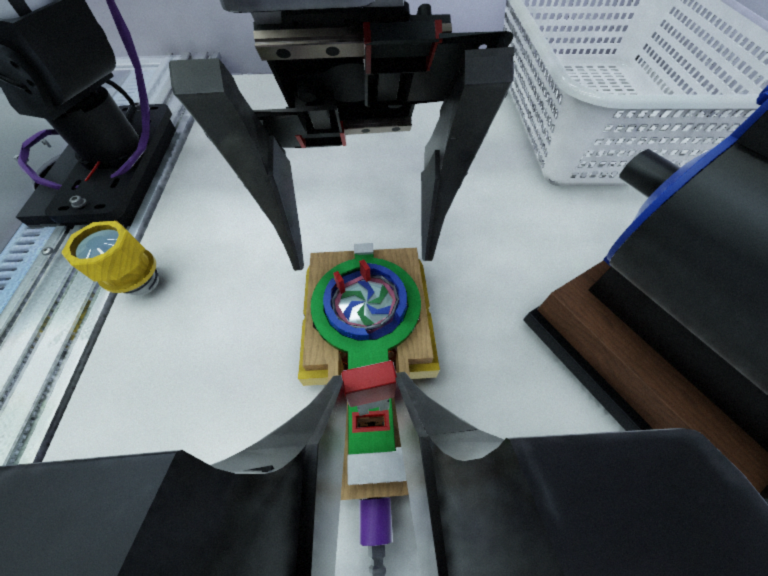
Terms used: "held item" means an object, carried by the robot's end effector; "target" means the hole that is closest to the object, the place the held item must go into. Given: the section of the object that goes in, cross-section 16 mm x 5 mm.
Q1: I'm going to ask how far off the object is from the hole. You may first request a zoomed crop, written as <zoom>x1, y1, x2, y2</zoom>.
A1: <zoom>330, 340, 430, 440</zoom>
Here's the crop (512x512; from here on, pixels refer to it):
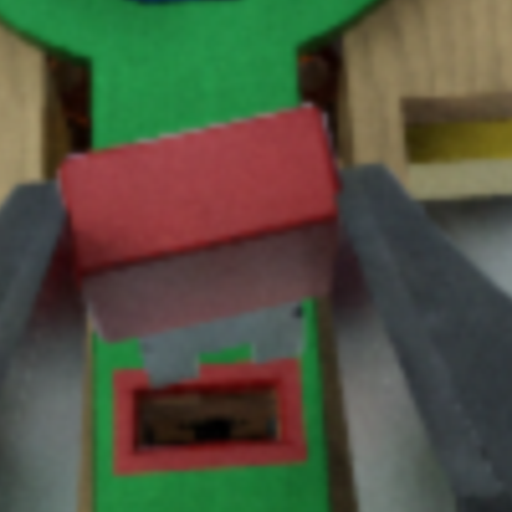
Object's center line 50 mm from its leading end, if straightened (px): [208, 221]
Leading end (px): [224, 356]

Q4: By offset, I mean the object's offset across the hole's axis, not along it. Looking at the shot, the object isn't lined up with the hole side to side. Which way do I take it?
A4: Left

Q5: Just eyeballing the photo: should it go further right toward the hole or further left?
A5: It should go further left.
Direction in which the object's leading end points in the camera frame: [0.01, 0.57, 0.82]

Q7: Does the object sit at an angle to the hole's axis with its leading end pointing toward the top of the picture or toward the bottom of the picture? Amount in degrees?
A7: Down, 3°
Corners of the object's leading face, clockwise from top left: [154, 356], [288, 325], [295, 357], [160, 389]
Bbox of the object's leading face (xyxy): [154, 325, 295, 389]

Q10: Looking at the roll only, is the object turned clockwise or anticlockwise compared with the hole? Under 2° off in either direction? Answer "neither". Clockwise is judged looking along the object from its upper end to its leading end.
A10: Anticlockwise

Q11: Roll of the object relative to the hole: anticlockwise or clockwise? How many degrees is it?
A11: Anticlockwise, 9°
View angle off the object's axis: 14°
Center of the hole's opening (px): [208, 415]

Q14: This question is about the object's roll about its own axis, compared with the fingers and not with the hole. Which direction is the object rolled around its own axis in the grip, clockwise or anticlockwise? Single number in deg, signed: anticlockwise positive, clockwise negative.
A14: 10
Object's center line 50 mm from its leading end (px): [202, 194]
